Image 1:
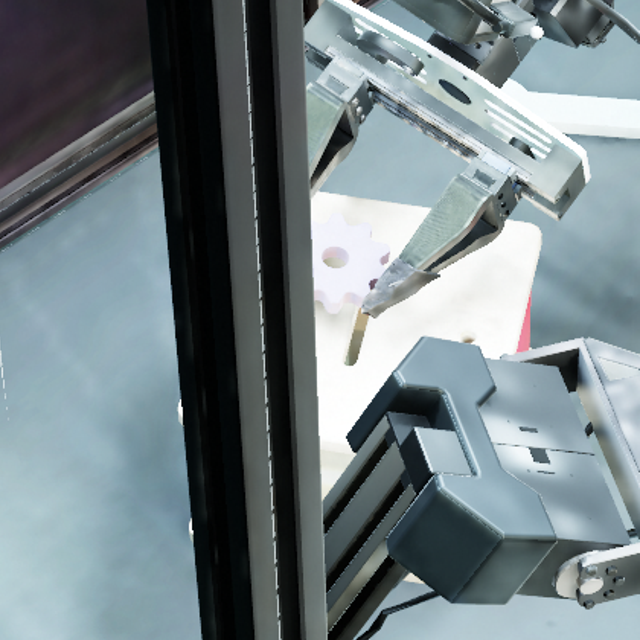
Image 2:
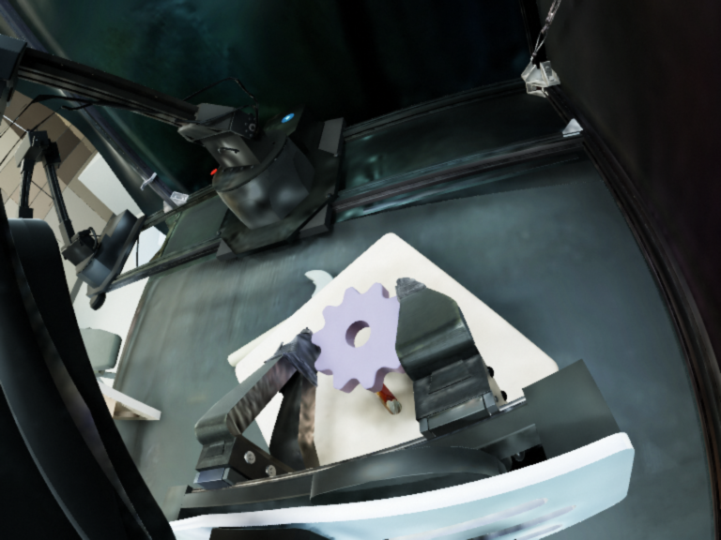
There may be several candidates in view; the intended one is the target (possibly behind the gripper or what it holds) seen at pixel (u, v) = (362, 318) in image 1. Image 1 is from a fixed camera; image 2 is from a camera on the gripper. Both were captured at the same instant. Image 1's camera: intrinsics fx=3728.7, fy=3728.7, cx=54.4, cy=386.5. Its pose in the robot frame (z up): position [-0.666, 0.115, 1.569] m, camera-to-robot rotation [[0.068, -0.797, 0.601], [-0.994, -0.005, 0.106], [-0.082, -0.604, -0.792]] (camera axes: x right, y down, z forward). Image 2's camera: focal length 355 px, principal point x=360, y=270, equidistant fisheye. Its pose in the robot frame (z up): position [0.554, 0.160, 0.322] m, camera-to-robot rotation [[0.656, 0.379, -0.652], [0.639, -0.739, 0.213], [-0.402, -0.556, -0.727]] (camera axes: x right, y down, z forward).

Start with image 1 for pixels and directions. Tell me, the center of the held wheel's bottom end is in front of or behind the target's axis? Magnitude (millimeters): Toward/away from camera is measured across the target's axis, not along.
behind, 6 mm

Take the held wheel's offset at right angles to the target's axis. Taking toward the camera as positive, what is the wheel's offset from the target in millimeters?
-6 mm

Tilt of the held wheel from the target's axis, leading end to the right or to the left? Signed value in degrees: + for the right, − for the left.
-6

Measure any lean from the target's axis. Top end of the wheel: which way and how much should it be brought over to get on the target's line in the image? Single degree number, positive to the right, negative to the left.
-6°

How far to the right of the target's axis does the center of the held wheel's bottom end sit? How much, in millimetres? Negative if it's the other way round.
-13
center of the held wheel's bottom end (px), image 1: x=333, y=268
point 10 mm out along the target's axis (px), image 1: x=361, y=305
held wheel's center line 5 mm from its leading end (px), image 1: x=334, y=261
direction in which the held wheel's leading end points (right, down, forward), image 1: [-0.03, 0.58, 0.81]
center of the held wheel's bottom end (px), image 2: x=366, y=340
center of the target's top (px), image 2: x=366, y=375
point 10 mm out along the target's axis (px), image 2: x=359, y=369
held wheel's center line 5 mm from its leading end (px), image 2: x=361, y=336
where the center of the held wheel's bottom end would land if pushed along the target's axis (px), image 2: x=388, y=362
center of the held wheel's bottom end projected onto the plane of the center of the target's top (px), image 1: x=335, y=308

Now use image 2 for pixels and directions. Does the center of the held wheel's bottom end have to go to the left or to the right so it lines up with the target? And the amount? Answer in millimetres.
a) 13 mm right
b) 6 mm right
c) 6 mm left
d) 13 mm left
d

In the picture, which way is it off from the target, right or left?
right

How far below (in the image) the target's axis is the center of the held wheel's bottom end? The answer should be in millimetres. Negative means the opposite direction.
-5

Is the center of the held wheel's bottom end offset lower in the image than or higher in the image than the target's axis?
higher

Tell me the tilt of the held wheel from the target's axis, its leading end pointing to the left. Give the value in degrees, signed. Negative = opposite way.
-5

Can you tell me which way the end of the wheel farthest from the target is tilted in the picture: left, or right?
Left
